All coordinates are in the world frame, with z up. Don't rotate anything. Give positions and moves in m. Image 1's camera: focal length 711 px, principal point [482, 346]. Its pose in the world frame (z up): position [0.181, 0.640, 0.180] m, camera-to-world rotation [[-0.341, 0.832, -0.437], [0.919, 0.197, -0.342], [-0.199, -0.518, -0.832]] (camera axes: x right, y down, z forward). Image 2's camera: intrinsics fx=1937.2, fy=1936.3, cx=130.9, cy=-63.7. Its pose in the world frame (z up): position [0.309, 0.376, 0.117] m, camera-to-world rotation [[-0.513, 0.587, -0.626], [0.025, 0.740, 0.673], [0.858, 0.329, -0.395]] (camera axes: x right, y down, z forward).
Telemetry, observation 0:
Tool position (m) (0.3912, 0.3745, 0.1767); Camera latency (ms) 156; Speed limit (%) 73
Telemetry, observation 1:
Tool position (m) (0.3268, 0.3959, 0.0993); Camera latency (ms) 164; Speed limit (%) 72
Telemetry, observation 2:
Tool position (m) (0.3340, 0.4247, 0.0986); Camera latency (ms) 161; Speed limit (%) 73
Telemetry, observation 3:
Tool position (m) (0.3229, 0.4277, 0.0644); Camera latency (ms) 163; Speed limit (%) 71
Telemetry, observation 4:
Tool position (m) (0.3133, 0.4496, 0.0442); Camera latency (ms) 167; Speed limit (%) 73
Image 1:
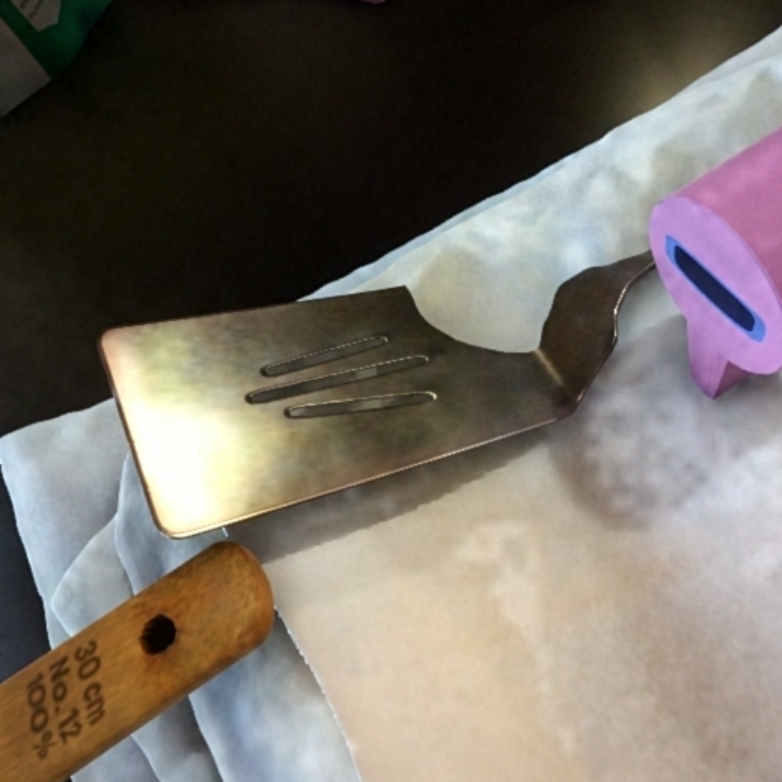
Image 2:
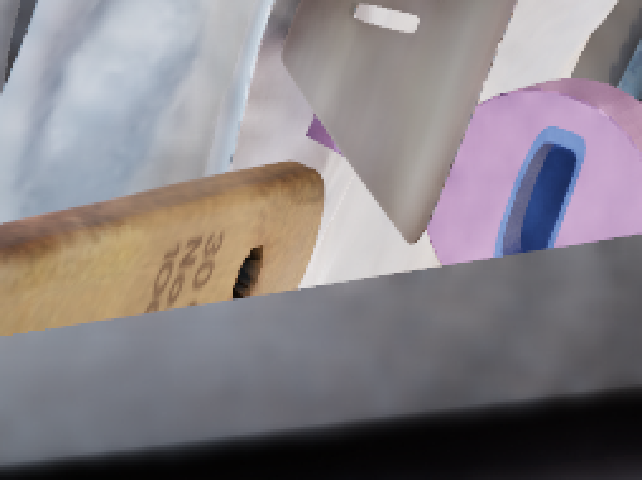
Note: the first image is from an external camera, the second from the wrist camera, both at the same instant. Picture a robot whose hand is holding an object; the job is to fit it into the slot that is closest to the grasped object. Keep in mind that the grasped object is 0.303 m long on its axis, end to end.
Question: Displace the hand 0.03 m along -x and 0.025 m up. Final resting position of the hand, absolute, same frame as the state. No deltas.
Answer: (0.2833, 0.4496, 0.0692)
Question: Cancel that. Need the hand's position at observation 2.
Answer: (0.3340, 0.4247, 0.0986)
